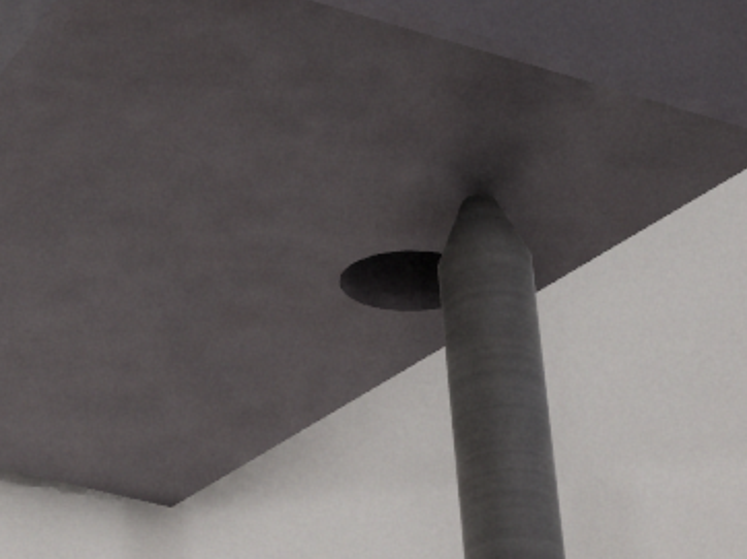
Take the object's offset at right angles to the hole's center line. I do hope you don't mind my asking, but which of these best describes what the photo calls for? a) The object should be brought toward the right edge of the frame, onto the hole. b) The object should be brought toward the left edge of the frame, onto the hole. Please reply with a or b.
b

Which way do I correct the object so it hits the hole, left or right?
left

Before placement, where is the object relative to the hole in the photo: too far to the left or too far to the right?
It's too far to the right.

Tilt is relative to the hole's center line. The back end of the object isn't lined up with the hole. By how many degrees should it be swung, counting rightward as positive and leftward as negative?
-6°

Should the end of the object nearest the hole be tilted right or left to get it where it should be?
right

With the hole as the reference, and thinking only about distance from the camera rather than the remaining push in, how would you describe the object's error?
Closer to the camera than the target
